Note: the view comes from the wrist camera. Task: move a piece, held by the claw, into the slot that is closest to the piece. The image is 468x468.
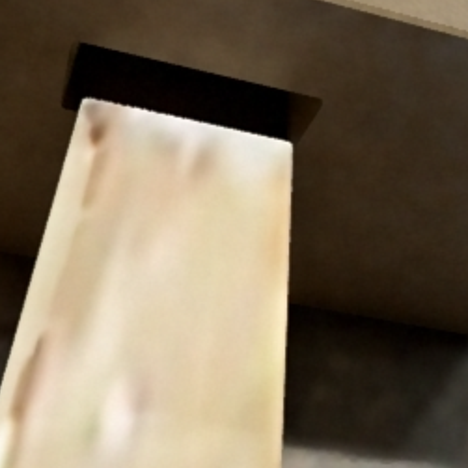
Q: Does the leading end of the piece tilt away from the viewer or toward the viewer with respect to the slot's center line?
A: toward

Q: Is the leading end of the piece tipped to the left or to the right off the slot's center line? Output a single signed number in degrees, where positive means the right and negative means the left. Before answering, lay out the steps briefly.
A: Leading end at (185, 130)
20 mm back along its center line: (148, 365)
If it were straight, that would be at (160, 354)
The difference has a component of 10.6 px to the left
At about 13.4 px/mm, that's 10.6 / 13.4 = 0.8 mm
Its back end leans asin(0.8 / 20) = 2° that way, so its leading end points to the right
So: 2

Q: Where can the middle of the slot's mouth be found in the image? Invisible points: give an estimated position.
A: (189, 103)

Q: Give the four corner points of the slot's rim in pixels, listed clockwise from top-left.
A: (71, 39), (326, 99), (288, 157), (59, 107)

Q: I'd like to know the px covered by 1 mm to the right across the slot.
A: 9.8

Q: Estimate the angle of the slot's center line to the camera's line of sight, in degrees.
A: 51°

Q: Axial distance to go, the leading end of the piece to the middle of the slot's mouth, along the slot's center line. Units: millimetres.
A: 3.8 mm

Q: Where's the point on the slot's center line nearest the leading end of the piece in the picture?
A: (186, 133)

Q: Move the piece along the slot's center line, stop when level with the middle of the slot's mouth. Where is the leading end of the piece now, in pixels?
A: (188, 100)

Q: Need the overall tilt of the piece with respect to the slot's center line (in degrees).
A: 10°
